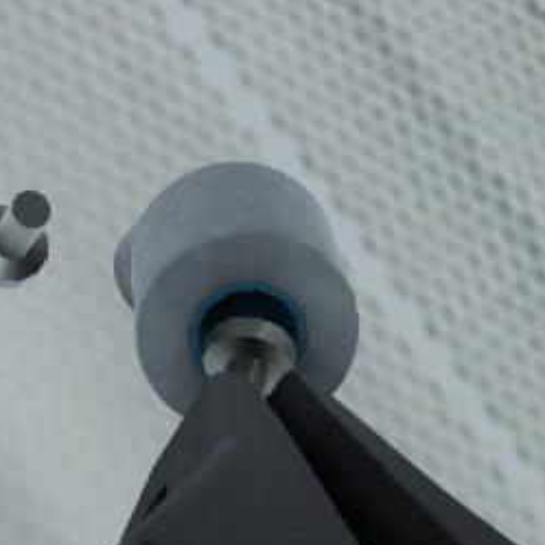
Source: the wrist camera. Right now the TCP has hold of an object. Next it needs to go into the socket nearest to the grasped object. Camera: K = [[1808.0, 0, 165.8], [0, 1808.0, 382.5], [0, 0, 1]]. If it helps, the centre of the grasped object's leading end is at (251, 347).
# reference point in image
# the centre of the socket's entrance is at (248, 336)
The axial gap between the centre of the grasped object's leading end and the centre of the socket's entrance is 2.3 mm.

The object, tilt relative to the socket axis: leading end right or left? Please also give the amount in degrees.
right, 16°
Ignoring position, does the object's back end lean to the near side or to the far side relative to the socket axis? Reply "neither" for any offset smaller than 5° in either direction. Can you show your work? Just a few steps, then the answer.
Leading end at (251, 347)
10 mm back along its center line: (237, 424)
If it were straight, that would be at (259, 391)
The difference has a component of 33.3 px to the far side
At about 9.27 px/mm, that's 33.3 / 9.27 = 3.6 mm
Its back end leans asin(3.6 / 10) = 21° that way, so its leading end points to the near side
Answer: far side
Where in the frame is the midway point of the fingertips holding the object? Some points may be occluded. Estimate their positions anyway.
(234, 423)
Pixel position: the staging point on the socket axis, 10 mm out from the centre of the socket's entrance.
(256, 379)
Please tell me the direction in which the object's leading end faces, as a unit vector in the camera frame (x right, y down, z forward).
[0.16, -0.76, 0.63]
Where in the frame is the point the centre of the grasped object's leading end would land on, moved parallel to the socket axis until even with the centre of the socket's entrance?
(249, 338)
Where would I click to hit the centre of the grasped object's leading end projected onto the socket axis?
(249, 345)
